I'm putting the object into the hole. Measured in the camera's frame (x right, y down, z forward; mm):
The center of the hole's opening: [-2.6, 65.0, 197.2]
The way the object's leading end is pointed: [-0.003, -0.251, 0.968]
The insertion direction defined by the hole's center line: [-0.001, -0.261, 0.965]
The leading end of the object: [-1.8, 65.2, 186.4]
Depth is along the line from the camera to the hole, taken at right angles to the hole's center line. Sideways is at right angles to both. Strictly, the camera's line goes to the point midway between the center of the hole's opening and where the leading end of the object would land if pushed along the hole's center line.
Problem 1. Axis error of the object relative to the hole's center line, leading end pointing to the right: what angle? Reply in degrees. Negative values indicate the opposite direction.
0
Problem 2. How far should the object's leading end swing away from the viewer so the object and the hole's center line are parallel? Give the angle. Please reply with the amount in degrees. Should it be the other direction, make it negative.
-1
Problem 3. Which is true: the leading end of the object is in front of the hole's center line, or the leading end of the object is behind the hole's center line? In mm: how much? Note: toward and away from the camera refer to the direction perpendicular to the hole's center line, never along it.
in front, 2.7 mm
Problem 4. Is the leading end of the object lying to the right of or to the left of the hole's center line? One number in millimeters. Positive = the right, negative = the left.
0.7
